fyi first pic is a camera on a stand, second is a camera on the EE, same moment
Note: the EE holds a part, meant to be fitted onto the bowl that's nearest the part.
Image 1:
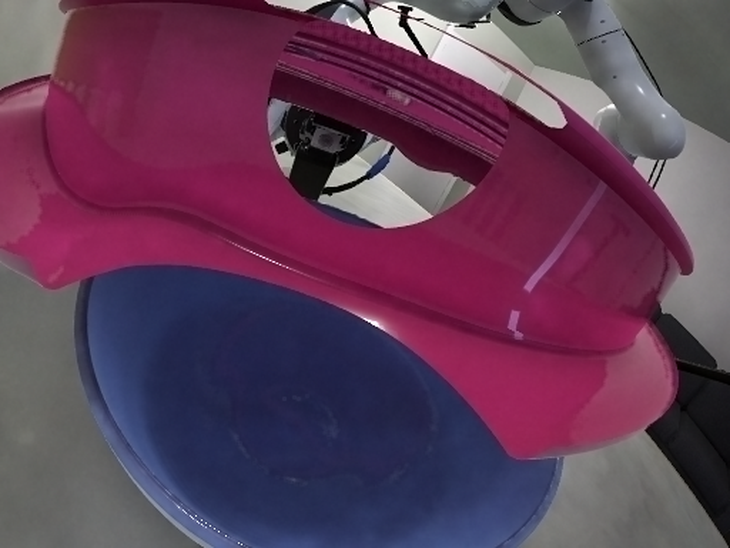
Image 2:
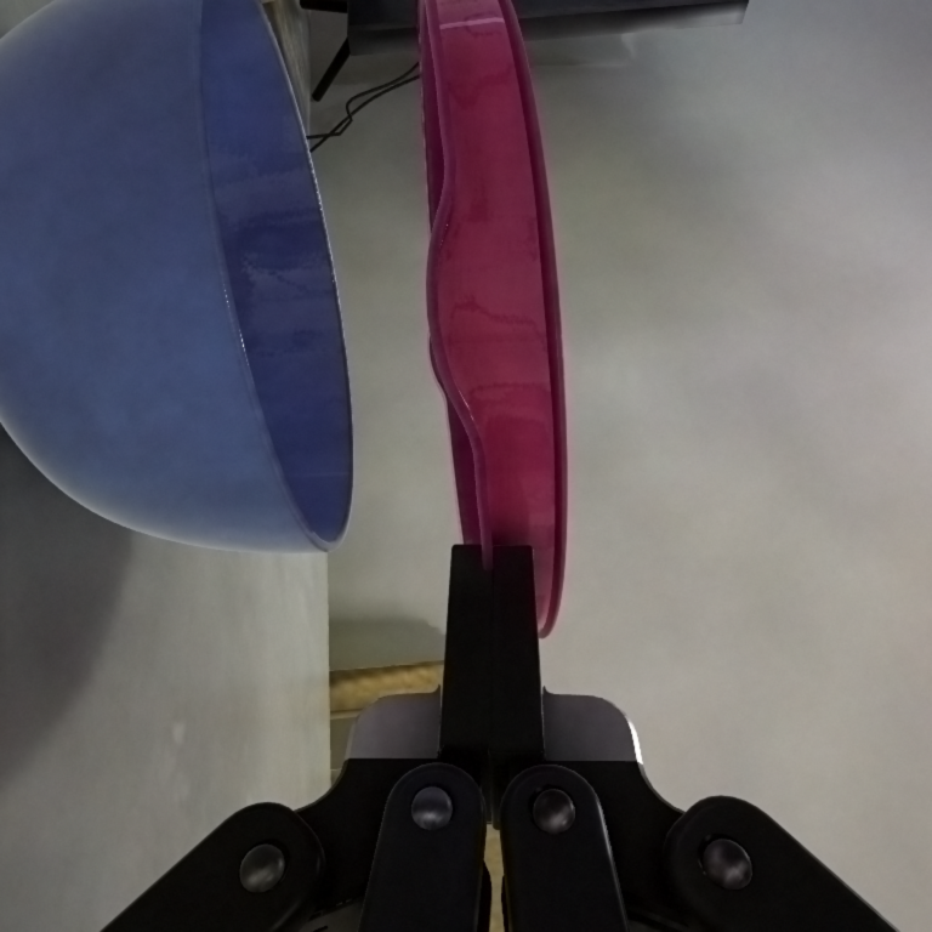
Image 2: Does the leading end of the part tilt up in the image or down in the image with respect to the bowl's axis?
Up
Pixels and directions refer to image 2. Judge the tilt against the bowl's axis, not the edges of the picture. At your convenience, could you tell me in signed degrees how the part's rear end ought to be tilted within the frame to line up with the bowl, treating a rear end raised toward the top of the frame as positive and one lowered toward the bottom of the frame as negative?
+1.5°
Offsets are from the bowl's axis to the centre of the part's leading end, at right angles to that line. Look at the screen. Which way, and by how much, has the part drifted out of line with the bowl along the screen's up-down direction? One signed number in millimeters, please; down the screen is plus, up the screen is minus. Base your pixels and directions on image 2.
+20.1 mm
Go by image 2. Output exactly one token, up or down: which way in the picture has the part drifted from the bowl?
down
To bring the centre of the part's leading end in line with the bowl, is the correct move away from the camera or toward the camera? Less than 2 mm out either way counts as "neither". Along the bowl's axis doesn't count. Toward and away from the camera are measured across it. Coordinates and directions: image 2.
Away
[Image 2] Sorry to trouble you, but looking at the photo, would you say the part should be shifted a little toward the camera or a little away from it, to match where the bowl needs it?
away
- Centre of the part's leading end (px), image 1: [359, 166]
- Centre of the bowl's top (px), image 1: [365, 301]
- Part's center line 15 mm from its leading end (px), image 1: [381, 119]
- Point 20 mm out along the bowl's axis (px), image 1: [397, 242]
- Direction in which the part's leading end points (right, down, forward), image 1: [-0.40, 0.81, 0.43]
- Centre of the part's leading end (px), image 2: [427, 345]
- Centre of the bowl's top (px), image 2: [304, 284]
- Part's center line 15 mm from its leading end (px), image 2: [481, 340]
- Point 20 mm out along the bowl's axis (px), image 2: [375, 276]
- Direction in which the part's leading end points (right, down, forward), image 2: [-0.99, 0.10, -0.04]
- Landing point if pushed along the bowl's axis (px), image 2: [311, 359]
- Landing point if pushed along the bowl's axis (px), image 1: [318, 257]
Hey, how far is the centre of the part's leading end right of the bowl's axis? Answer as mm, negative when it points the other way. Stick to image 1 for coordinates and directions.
-18.6
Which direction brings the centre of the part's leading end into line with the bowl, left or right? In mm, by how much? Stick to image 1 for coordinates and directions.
18.6 mm right
